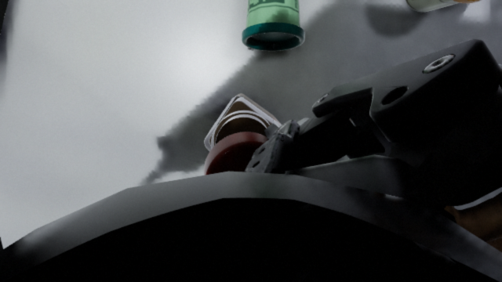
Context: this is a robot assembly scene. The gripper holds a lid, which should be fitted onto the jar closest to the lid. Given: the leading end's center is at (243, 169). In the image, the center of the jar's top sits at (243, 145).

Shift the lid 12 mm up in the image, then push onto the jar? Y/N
No. Tilt the lid's rear end 10.0° left and 10.2° up in the image, pivoting on its leading end. Then make that move, and slide it straight on.
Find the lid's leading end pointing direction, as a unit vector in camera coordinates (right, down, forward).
[-0.18, -0.36, 0.92]
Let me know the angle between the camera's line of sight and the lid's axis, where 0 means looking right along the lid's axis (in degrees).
28.7°
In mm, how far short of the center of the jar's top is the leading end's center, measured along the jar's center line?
Unclear when looking along the axis: about 0 to 14 mm. A look from the side would help.
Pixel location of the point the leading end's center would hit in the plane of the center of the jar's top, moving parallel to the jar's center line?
(244, 165)
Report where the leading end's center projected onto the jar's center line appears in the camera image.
(243, 148)
